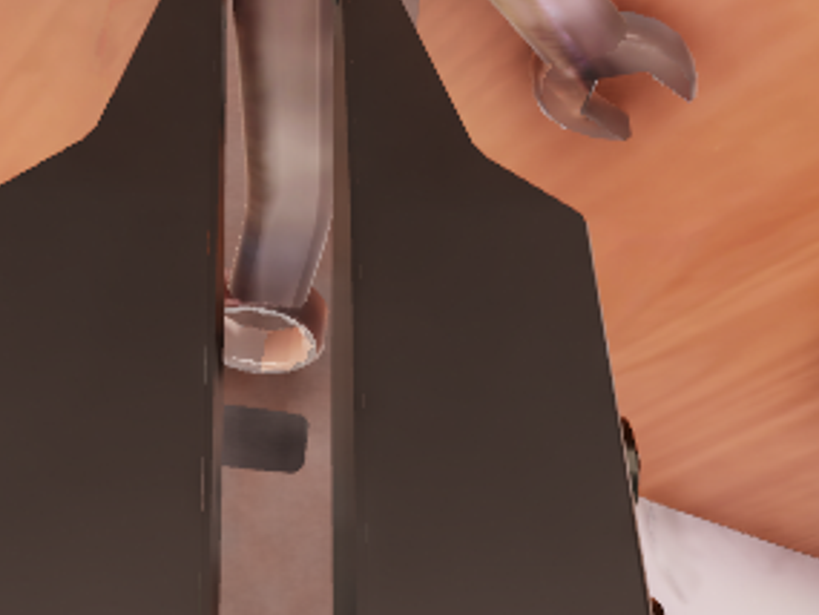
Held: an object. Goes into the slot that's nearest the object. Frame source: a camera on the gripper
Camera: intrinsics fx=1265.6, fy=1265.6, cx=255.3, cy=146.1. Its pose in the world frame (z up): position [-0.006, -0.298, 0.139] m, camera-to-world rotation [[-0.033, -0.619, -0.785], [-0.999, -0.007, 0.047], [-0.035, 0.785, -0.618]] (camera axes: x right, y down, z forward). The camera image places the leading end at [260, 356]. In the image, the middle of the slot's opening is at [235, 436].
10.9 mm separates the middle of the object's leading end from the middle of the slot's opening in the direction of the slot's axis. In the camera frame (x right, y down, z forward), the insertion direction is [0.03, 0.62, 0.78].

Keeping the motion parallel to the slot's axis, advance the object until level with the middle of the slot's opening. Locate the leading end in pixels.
[263, 402]
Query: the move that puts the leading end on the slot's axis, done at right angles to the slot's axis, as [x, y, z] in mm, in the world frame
[0.0, 3.0, 4.3]
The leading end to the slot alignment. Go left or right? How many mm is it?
left, 3.5 mm
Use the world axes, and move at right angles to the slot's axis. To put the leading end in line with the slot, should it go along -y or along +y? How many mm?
+y, 3.0 mm
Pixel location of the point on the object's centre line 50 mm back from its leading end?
[242, 39]
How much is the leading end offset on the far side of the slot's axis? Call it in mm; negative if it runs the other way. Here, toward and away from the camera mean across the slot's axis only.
3.9
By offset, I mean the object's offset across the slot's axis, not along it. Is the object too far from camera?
Yes
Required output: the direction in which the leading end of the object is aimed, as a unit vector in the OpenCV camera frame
[0.03, 0.62, 0.78]
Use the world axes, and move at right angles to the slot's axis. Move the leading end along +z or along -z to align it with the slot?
+z
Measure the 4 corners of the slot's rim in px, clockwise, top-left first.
[171, 397], [310, 414], [302, 476], [158, 458]
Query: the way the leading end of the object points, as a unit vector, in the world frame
[-1.00, 0.00, 0.00]
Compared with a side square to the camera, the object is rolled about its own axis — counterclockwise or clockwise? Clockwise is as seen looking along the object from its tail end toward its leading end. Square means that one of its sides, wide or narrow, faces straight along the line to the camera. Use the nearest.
clockwise
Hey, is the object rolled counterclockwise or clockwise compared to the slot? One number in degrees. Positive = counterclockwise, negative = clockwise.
0
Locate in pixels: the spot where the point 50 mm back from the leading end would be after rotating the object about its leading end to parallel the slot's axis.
[241, 41]
